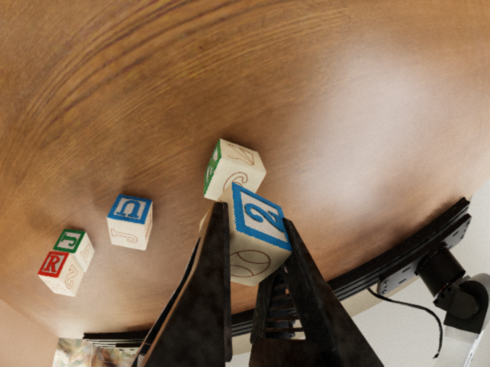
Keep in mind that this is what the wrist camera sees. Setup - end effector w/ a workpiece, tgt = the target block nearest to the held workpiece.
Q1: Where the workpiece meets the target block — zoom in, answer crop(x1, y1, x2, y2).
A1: crop(170, 150, 330, 310)
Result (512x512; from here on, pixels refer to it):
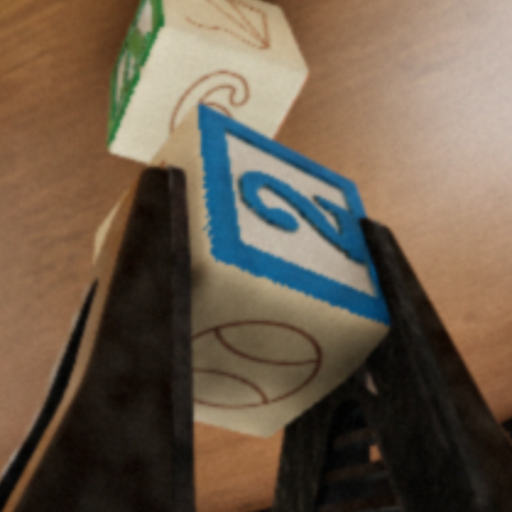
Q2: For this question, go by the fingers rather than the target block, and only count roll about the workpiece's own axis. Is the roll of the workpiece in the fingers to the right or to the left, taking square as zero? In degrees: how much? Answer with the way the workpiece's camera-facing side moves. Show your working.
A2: Across its leading end, its midline runs from (140, 168) to (299, 240)
Square in the fingers, that would run from (131, 182) to (309, 228)
So it's rolled about 12° to the right
So: Right, 12 degrees
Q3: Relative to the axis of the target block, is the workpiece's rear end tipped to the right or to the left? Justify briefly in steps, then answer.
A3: Leading end at (224, 207)
30 mm back along its center line: (244, 367)
If it were straight, that would be at (252, 361)
The difference has a component of 8.7 px to the left
At about 8.06 px/mm, that's 8.7 / 8.06 = 1.1 mm
Its rear end leans asin(1.1 / 30) = 2° that way, so its leading end points to the right
So: Left
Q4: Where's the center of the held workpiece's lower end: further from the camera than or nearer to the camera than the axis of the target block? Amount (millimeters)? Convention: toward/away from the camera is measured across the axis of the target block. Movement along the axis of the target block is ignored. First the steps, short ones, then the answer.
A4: Leading end at (224, 207), target block at (206, 114)
Gap along the axis ≈ 27.1 mm
Pushed straight on, it lands at (208, 113)
Its miss has a component of 1.2 px nearer to the camera
Scale that way ≈ 4.48 px/mm
Offset = 1.2 / 4.48 = 0.3 mm
So: Nearer, 0.3 mm
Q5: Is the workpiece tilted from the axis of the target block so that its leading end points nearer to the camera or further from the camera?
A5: Nearer
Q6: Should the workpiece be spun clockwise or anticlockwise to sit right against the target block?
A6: anticlockwise
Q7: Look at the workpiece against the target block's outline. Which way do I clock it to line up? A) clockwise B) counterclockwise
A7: B
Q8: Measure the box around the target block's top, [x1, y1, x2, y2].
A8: [104, 20, 313, 193]
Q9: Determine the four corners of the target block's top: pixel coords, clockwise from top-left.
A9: (161, 20), (313, 73), (245, 193), (104, 154)
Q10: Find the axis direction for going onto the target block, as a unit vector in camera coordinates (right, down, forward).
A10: [-0.13, -0.53, 0.84]
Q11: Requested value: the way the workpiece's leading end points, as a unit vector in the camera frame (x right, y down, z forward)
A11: [-0.10, -0.56, 0.82]
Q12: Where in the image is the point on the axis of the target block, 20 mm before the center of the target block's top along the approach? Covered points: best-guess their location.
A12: (218, 180)
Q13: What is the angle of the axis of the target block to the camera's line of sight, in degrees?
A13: 33 degrees
